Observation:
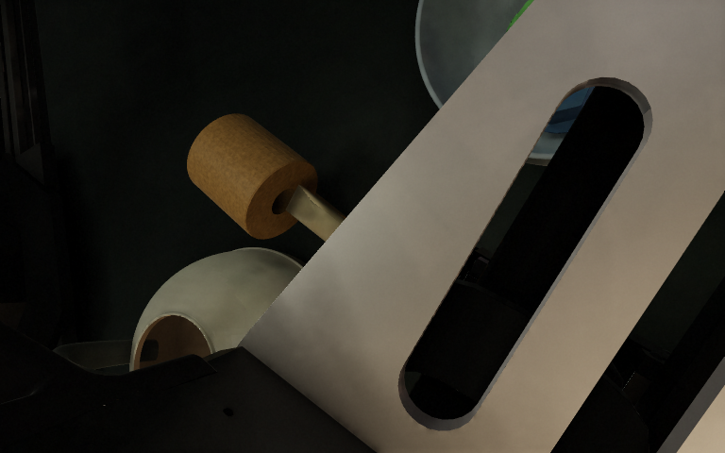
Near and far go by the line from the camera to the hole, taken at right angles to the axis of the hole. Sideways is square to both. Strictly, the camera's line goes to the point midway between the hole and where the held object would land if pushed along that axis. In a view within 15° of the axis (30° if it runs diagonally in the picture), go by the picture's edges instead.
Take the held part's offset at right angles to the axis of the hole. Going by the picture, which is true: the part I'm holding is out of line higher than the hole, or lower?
higher
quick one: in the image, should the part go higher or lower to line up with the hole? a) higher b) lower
b
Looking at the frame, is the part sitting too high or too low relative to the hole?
Too high
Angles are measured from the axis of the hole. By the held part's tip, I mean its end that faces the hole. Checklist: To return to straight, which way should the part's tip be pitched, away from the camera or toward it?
The tip should be pitched 14° toward the camera.
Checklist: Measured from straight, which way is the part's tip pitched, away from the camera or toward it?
The tip is pitched 14° away from the camera.
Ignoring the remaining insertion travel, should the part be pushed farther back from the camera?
No.
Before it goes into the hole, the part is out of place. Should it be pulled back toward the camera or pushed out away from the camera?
Pulled back
